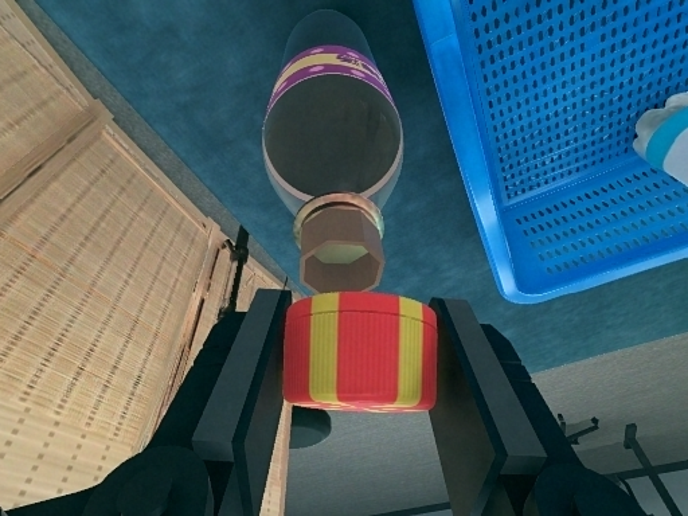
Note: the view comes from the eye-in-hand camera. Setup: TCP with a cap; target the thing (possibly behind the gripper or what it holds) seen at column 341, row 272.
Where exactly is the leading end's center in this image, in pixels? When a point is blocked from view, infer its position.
[360, 317]
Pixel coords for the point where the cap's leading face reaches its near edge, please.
[356, 290]
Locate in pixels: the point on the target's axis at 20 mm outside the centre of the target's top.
[344, 328]
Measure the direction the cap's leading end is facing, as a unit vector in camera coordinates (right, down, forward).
[0.04, -0.90, 0.44]
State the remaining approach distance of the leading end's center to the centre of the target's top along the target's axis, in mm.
26 mm
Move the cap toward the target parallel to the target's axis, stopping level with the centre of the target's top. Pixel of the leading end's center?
[352, 238]
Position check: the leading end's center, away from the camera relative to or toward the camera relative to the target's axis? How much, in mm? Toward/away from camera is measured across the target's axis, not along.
Toward, 13 mm
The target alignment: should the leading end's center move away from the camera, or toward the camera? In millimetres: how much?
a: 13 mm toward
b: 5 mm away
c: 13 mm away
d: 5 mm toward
c
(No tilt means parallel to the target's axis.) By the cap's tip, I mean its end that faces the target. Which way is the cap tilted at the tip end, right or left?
Right
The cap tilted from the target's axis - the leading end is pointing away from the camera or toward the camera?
Toward
